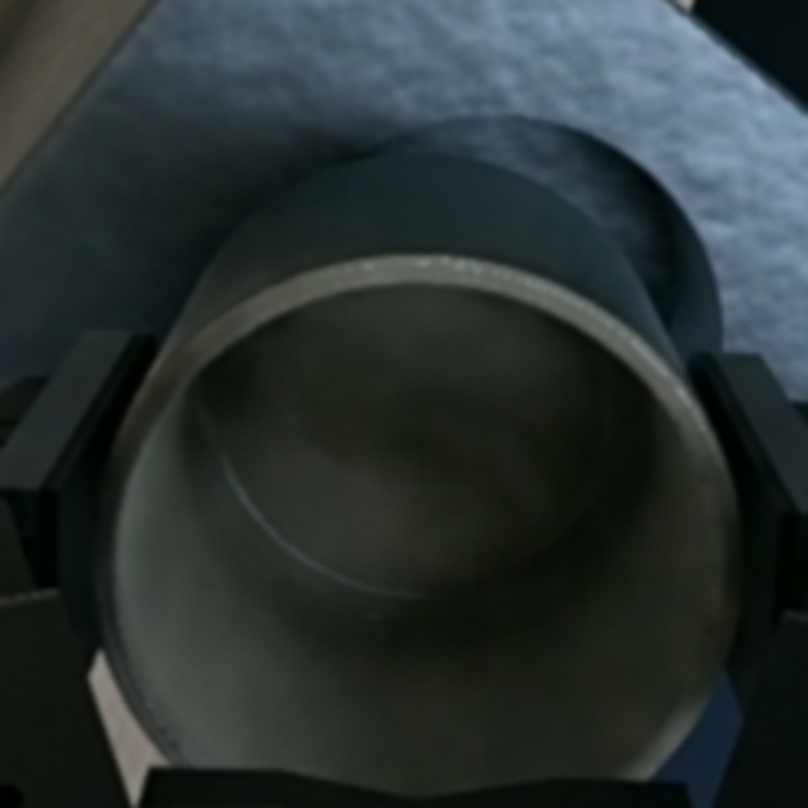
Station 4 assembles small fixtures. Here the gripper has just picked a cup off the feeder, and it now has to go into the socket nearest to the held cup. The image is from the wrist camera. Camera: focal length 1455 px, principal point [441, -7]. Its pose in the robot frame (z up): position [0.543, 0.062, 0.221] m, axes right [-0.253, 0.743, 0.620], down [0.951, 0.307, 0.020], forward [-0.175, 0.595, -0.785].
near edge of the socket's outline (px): [439, 119]
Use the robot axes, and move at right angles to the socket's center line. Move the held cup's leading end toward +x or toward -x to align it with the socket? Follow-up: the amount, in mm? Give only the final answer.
-x, 2 mm
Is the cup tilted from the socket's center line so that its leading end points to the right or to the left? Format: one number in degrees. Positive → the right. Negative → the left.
+4
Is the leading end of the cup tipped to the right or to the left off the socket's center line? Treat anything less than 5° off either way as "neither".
neither
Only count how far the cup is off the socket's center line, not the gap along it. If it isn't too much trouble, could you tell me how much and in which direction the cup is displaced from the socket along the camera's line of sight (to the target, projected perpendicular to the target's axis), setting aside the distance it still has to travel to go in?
2 mm toward the camera
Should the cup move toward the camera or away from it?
away
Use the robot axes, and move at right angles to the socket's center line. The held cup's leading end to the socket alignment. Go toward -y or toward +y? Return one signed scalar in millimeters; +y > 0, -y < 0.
+7
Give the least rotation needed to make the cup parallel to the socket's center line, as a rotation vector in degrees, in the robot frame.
[-4, -1, 0]
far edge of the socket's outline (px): [534, 566]
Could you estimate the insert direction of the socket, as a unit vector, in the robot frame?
[-0.28, 0.49, -0.82]
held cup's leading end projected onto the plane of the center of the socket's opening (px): [413, 346]
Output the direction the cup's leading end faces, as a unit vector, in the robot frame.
[-0.30, 0.54, -0.78]
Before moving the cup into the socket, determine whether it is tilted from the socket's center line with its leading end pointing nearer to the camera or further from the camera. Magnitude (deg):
further, 1°
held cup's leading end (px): [419, 390]
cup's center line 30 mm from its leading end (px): [417, 523]
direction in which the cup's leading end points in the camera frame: [-0.01, -0.14, 0.99]
